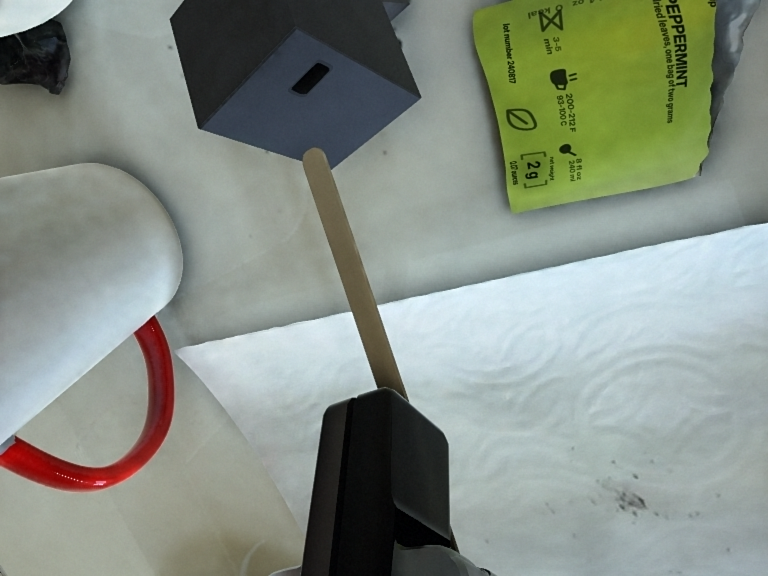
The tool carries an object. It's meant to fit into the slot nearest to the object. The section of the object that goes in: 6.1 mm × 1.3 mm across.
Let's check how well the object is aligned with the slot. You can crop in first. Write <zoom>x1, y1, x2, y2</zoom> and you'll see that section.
<zoom>150, 10, 420, 280</zoom>
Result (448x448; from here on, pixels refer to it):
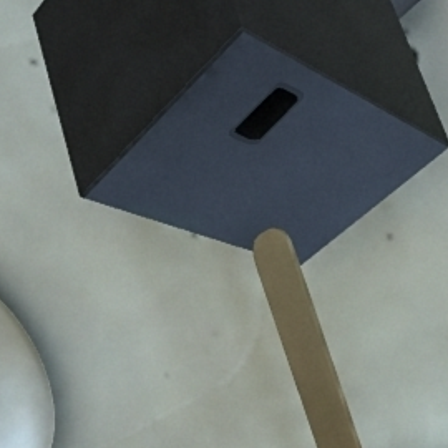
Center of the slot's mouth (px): [267, 115]
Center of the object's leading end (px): [266, 232]
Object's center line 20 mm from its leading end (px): [315, 381]
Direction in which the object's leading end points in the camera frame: [-0.32, -0.94, 0.12]
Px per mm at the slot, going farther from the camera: 5.1
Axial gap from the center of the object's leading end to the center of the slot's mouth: 18 mm
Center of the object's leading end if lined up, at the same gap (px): [306, 228]
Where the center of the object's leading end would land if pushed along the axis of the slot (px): [228, 117]
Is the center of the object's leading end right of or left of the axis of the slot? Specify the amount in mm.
Left, 5 mm
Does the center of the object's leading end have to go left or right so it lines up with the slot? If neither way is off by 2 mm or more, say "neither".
Right
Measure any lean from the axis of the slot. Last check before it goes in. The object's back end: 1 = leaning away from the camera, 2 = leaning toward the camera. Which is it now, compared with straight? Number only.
1
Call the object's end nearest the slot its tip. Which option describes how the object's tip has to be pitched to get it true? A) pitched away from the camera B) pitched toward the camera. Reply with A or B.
A
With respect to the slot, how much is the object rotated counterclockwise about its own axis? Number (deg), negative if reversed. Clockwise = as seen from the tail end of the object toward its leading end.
-3
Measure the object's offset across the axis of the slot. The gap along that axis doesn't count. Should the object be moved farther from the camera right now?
Yes
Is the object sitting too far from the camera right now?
No
